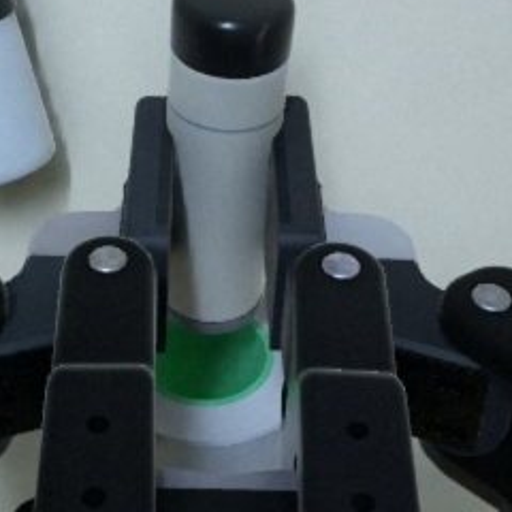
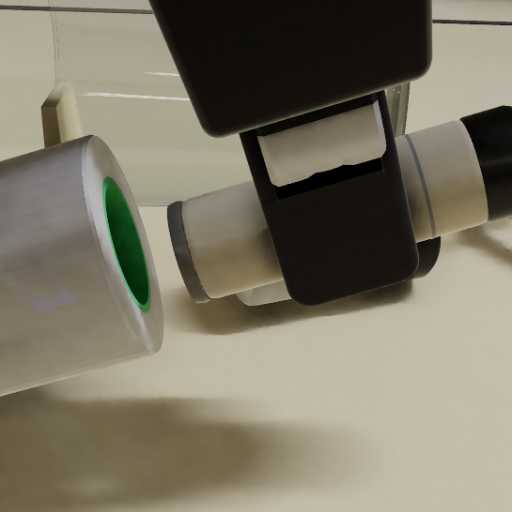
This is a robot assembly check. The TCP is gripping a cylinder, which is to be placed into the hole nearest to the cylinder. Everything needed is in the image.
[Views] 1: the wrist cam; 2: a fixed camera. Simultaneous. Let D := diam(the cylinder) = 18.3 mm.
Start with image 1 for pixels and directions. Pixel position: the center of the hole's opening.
(203, 351)
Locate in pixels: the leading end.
(209, 297)
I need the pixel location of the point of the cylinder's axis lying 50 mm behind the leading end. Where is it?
(230, 52)
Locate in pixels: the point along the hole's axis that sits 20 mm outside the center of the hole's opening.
(210, 263)
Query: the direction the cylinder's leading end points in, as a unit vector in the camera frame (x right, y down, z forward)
[-0.07, 0.84, 0.53]
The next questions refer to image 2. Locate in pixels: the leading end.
(182, 254)
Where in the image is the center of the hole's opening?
(127, 244)
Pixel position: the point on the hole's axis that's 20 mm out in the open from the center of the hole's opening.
(238, 213)
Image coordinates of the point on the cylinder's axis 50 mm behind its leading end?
(466, 173)
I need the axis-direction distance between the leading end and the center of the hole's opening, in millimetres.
8.5 mm
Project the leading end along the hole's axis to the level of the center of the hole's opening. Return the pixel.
(136, 267)
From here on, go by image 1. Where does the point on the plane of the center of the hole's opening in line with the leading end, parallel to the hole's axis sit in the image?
(207, 333)
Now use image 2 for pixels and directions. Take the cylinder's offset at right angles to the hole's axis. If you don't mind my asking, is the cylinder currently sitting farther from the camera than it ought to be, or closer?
farther
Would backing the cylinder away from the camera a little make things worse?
Yes
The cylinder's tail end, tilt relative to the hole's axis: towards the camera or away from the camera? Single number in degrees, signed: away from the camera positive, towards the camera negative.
-1
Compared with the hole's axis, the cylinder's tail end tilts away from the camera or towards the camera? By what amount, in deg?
towards, 1°
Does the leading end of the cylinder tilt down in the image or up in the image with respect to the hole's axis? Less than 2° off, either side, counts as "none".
none
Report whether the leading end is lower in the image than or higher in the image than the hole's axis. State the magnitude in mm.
lower, 4.1 mm
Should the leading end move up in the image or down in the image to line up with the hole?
up
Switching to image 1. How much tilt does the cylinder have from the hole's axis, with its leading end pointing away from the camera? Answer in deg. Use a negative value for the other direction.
1
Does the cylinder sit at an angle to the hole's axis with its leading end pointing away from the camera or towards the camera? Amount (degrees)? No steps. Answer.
away, 1°
